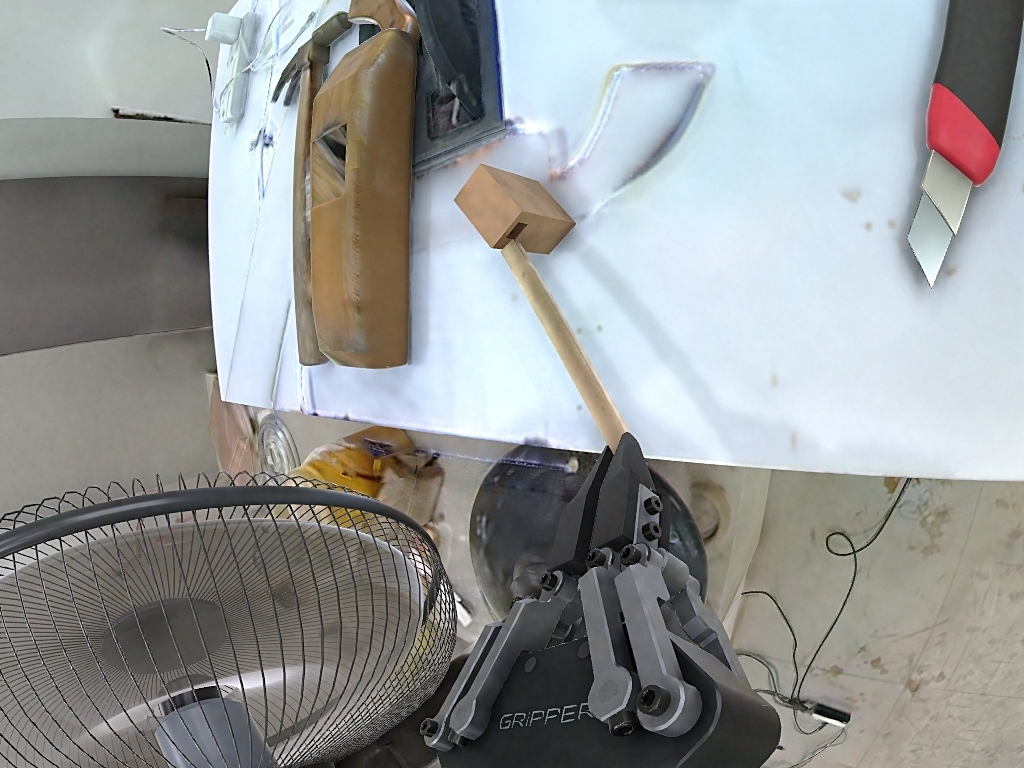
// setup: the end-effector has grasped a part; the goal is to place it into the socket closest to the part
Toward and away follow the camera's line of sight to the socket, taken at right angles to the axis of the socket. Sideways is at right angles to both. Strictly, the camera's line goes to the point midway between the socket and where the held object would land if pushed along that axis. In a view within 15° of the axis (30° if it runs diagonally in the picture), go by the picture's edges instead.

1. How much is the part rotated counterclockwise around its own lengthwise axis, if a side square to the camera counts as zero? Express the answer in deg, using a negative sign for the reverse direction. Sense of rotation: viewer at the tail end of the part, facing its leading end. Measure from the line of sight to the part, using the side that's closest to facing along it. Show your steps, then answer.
Across its leading end, its midline runs from (503, 253) to (516, 240)
Square to the camera, that would run from (502, 251) to (518, 242)
So it's rolled about 21° counterclockwise
Answer: 21
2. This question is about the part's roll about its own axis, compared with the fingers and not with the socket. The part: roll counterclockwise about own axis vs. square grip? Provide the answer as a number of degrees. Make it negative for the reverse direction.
-9
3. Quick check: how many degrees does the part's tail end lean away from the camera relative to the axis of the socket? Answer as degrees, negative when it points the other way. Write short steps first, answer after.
If it were straight, the part would be seen about 62° from end-on
It's seen about 54° from end-on
Its tail end leans 62 - 54 = 8° toward the camera, so its leading end points away from the camera
Answer: -8
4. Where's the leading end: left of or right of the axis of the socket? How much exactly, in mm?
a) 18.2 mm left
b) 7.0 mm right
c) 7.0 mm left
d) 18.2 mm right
c
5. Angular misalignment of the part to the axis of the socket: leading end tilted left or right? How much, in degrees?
6° right
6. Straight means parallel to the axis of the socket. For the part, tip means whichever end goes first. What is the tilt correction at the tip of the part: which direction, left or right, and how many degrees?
Left, 6°
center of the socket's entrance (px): (516, 231)
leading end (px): (510, 246)
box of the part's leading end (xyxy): [499, 238, 520, 254]
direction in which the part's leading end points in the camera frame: [-0.41, -0.83, 0.37]
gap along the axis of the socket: 3.7 mm
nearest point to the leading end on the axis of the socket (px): (521, 236)
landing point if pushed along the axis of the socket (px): (505, 241)
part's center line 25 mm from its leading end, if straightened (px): (541, 286)
